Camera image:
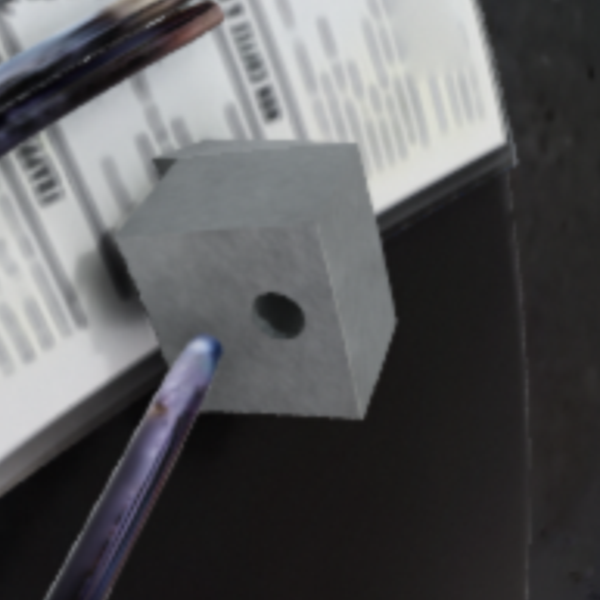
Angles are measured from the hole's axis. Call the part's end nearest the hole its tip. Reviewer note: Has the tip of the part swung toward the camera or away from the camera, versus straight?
The tip has swung 2° away from the camera.
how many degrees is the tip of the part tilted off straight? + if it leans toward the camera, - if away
-2°
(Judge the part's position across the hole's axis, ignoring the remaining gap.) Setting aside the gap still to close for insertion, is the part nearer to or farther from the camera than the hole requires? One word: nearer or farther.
farther
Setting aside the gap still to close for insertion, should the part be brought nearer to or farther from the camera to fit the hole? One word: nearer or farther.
nearer
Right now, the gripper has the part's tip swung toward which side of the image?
Left
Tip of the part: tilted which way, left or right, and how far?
2° to the left
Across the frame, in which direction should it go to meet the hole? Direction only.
right
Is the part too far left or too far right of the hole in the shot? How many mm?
Left, 10.4 mm
